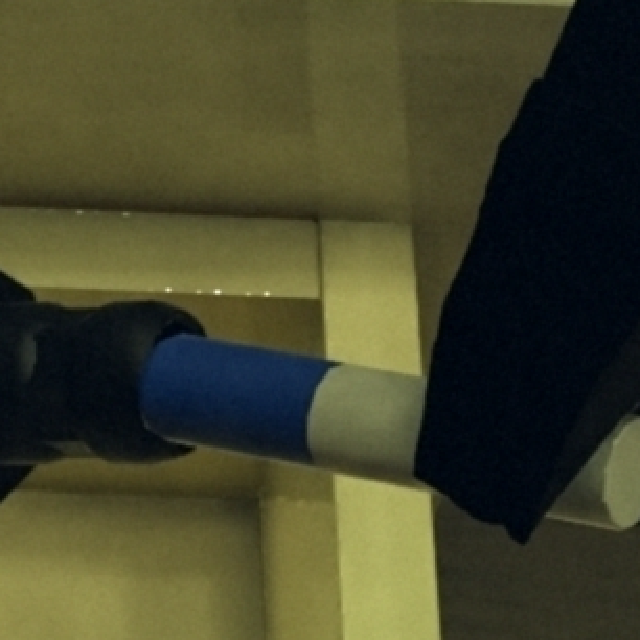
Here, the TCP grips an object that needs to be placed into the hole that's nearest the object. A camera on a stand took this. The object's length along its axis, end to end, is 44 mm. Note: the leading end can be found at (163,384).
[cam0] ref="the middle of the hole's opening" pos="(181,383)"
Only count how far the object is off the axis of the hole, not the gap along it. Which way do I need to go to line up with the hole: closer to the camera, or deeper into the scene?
Deeper into the scene.

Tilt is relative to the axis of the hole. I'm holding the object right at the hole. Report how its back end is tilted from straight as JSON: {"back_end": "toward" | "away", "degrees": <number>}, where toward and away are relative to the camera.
{"back_end": "toward", "degrees": 4}

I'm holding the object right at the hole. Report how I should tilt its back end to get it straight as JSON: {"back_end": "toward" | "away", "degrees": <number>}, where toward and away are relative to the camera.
{"back_end": "away", "degrees": 4}

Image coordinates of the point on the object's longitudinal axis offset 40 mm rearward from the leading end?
(588,465)

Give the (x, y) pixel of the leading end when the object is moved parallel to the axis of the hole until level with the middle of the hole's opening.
(138,384)

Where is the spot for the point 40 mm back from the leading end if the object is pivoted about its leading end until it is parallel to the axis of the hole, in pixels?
(608,383)
